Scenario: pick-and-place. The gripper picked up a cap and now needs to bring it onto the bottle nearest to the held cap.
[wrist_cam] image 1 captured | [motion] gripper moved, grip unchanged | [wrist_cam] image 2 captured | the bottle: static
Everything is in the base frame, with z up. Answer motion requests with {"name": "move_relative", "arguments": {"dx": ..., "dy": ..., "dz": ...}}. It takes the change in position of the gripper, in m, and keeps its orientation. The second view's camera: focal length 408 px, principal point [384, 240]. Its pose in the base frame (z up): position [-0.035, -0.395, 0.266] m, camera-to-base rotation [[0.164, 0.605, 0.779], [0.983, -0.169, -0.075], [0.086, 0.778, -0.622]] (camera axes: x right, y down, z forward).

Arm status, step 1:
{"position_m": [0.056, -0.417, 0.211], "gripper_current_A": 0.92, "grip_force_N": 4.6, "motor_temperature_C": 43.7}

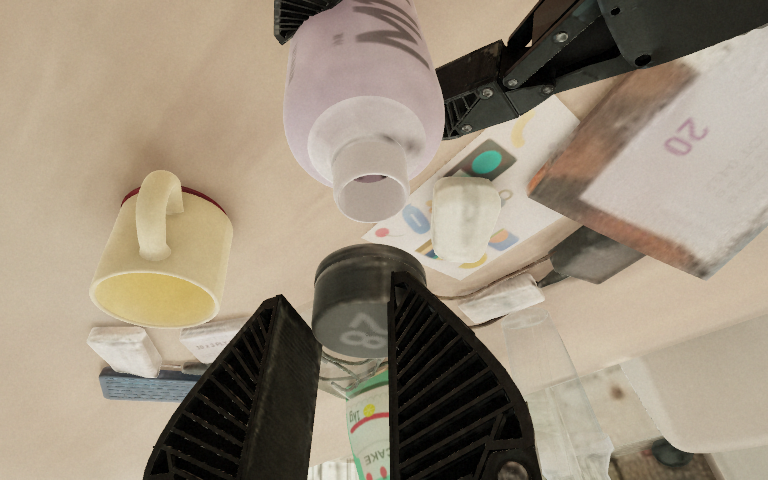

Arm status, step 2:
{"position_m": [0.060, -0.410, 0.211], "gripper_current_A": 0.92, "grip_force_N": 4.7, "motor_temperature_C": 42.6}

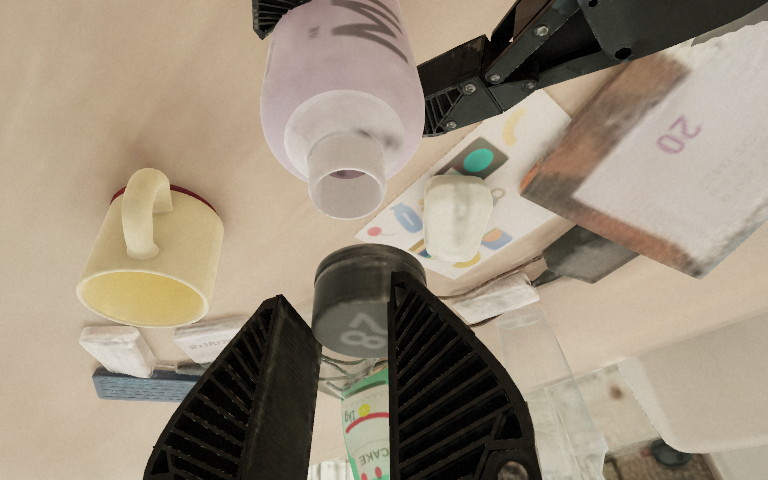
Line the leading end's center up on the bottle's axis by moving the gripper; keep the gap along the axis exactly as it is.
{"name": "move_relative", "arguments": {"dx": -0.003, "dy": -0.005, "dz": 0.000}}
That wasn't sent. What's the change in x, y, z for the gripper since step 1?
[0.004, 0.007, 0.000]
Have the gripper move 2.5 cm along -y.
{"name": "move_relative", "arguments": {"dx": 0.000, "dy": -0.025, "dz": 0.000}}
